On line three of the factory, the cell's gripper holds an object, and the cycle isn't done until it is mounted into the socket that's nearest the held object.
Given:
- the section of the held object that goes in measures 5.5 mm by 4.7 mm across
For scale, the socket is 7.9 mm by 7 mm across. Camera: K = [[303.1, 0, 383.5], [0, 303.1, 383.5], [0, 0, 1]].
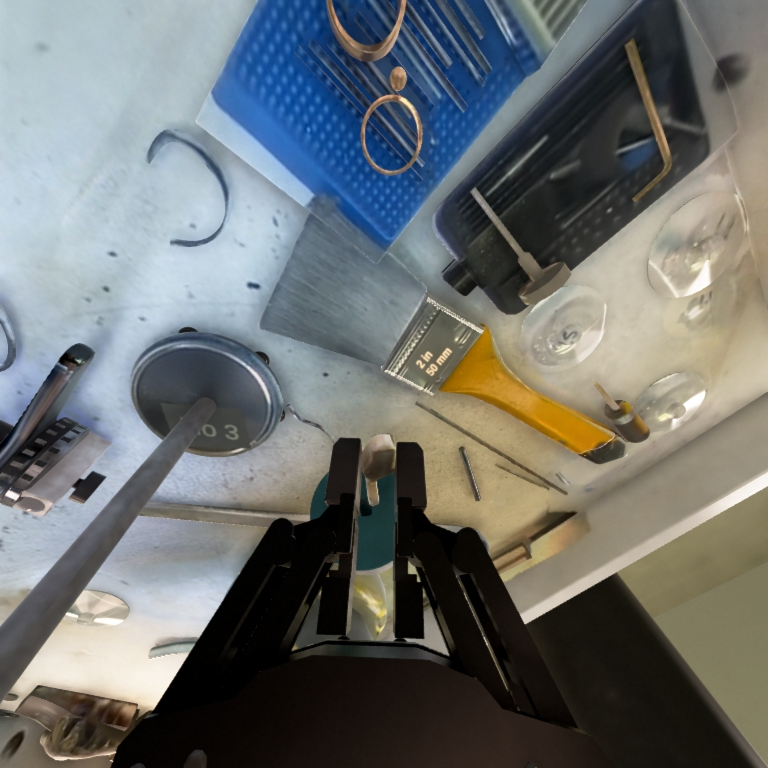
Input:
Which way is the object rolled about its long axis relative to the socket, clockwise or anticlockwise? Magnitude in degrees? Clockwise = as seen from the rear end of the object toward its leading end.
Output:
anticlockwise, 6°

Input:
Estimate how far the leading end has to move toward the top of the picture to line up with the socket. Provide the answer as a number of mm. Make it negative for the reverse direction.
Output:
-2.6
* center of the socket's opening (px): x=364, y=507
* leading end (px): x=373, y=499
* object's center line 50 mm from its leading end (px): x=369, y=463
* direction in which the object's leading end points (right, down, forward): [0.00, 0.56, 0.83]
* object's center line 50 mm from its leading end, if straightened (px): x=369, y=461
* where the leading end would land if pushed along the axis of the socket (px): x=373, y=501
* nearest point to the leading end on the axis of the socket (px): x=363, y=505
